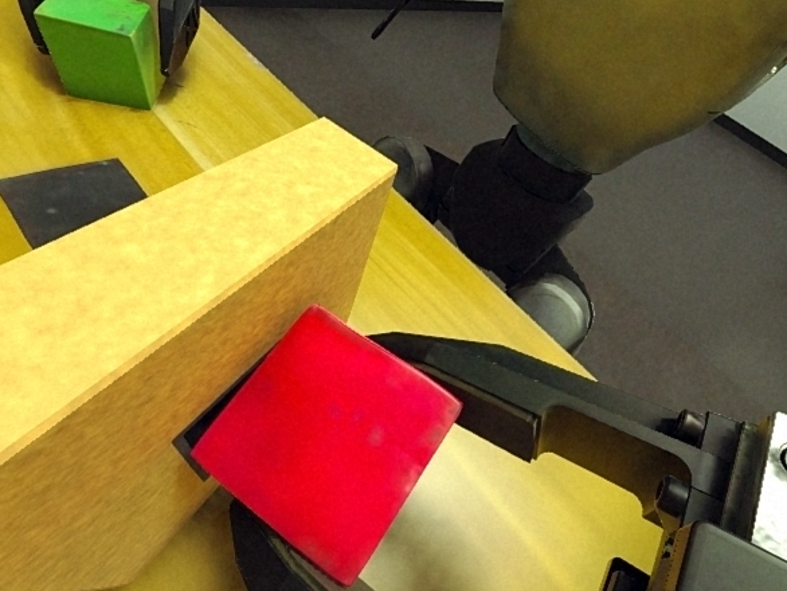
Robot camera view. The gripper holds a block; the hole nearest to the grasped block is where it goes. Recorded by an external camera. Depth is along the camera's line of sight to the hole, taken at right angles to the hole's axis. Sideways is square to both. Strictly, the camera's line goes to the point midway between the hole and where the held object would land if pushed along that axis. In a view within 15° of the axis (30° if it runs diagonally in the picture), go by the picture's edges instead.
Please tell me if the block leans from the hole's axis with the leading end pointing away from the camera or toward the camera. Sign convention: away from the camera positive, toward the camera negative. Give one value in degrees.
3
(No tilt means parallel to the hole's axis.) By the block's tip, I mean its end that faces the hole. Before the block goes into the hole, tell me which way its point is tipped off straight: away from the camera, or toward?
Away
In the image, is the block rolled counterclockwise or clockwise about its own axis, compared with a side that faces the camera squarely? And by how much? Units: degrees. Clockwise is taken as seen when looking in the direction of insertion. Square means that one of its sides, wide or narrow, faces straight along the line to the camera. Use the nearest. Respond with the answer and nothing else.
Counterclockwise, 4°
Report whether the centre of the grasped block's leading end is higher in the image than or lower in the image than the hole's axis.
Higher
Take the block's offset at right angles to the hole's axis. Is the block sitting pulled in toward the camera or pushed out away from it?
Pulled in toward the camera, 8 mm.
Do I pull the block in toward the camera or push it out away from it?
Push it out away from the camera, 8 mm.
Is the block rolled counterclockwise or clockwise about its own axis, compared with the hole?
Counterclockwise
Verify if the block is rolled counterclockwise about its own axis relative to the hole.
Yes
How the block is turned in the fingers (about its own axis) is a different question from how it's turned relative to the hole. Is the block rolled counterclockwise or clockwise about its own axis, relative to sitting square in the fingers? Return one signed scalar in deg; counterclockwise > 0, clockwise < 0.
7
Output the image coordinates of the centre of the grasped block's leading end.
[281, 382]
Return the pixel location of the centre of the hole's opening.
[260, 395]
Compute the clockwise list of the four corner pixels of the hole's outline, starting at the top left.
[182, 435], [315, 310], [303, 373], [209, 475]
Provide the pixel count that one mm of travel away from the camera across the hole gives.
1.0
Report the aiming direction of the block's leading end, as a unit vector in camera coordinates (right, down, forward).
[-0.82, -0.55, 0.17]
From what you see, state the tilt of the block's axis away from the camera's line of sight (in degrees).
73°
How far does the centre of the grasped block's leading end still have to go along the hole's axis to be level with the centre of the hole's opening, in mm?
4 mm
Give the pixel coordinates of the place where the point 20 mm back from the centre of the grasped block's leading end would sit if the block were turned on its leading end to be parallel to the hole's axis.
[343, 429]
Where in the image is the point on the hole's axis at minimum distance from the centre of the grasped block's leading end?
[271, 404]
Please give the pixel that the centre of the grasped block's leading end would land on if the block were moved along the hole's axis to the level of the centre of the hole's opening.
[269, 372]
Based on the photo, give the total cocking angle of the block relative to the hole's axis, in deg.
3°
